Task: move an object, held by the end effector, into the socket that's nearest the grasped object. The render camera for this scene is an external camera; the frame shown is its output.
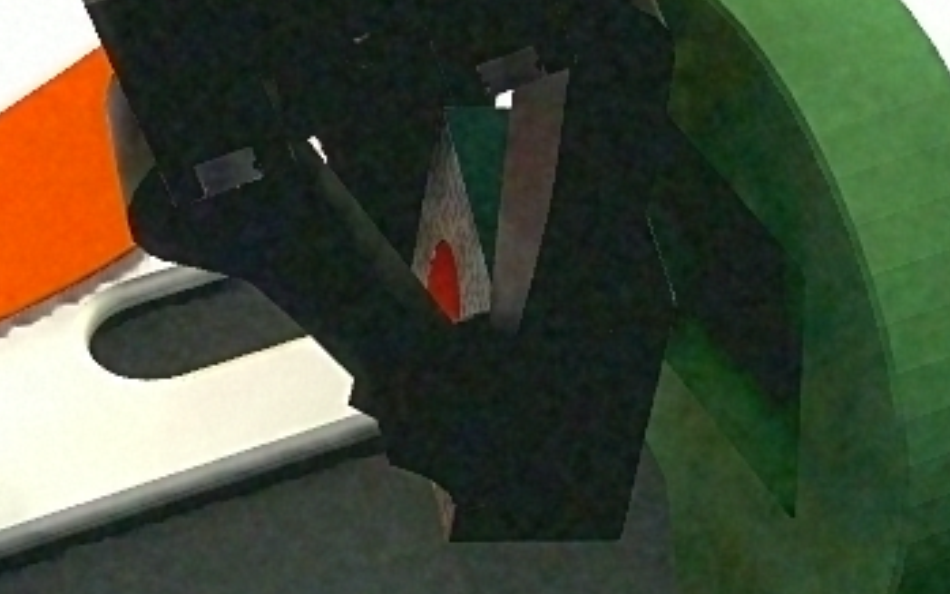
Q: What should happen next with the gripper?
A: Tilt the object's tail end 18 degrees down in the image and 4 degrees towards the camera, pivoting on its leading end. Roll it 2 degrees counterclockwise, as seen from its tail end. Shift the object 0.18 cm down in the image and 0.28 cm towards the camera. Then push it straight in.
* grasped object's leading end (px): (617, 323)
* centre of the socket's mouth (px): (720, 306)
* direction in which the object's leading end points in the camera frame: [0.99, 0.00, 0.16]
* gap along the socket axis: 1.16 cm
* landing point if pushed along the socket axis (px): (706, 294)
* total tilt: 18 degrees
